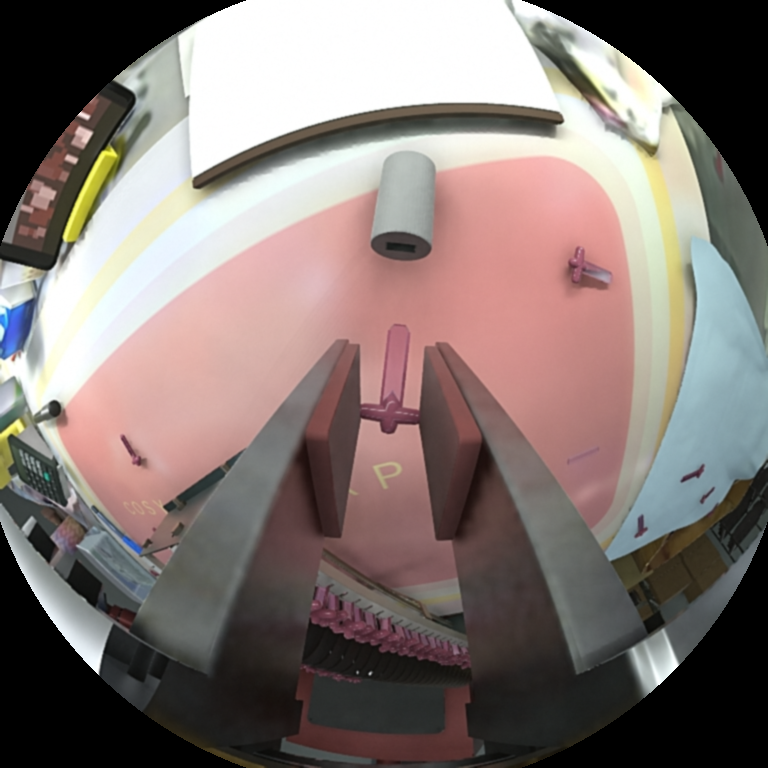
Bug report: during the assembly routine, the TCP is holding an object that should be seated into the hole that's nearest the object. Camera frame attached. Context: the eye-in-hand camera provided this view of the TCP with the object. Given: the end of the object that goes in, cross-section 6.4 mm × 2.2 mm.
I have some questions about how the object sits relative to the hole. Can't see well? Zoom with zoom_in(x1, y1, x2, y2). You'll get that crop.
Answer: zoom_in(250, 220, 540, 510)
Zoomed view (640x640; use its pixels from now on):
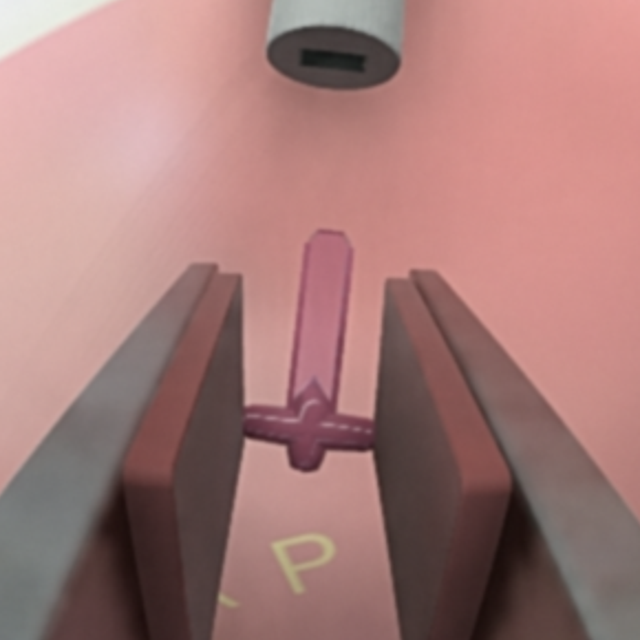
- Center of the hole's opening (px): (332, 60)
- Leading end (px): (330, 232)
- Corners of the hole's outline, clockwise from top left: (300, 48), (366, 55), (363, 72), (300, 65)
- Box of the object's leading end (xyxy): [309, 227, 352, 236]
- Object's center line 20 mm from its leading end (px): (313, 385)
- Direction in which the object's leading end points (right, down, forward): [0.11, -0.99, 0.01]
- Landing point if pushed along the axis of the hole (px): (349, 47)

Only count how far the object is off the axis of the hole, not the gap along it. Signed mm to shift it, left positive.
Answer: 2.2 mm

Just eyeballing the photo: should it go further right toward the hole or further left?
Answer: It should go further left.

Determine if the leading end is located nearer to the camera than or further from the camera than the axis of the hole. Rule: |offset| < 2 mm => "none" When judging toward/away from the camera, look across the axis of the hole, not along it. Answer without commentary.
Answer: Nearer

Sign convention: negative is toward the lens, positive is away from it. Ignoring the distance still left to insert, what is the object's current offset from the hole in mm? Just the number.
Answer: -4.4
